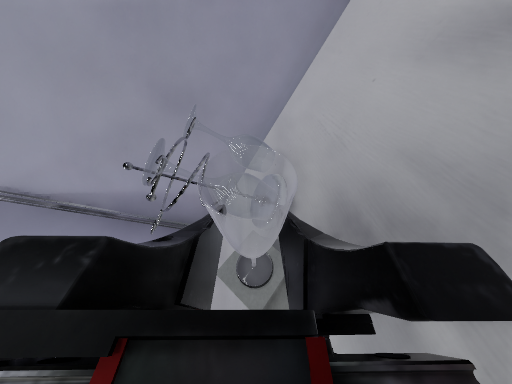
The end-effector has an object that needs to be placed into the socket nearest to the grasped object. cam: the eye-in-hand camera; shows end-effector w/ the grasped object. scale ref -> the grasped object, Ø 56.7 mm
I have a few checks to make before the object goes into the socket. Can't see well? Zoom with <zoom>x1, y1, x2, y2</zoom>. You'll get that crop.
<zoom>180, 200, 300, 320</zoom>
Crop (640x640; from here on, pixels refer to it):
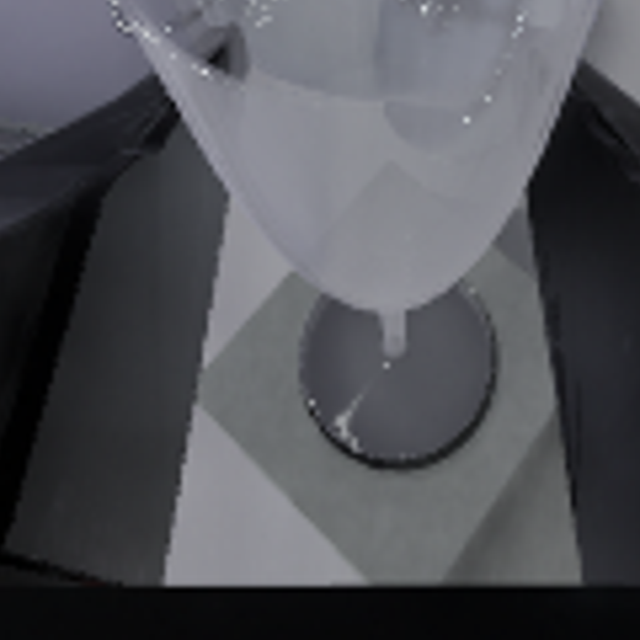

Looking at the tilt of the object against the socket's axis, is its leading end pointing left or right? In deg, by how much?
right, 1 degree

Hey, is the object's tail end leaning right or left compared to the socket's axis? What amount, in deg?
left, 1 degree

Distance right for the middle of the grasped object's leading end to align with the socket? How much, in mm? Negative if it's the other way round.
1

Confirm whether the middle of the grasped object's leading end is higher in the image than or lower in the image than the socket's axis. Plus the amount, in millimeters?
higher, 1 mm

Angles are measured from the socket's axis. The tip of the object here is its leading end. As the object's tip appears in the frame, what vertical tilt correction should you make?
Tip tilted up

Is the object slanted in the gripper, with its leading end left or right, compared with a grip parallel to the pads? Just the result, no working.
right

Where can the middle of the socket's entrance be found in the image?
[398, 355]

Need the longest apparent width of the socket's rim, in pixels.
218 px

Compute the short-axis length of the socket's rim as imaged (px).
199 px

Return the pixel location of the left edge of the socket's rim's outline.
[298, 355]

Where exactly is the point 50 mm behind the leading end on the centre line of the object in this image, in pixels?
[392, 300]

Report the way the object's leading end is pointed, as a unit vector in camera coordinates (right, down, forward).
[0.01, 0.61, 0.80]

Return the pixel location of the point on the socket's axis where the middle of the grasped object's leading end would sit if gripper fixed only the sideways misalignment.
[398, 353]

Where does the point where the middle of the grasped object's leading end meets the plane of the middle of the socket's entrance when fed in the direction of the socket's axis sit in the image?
[395, 351]
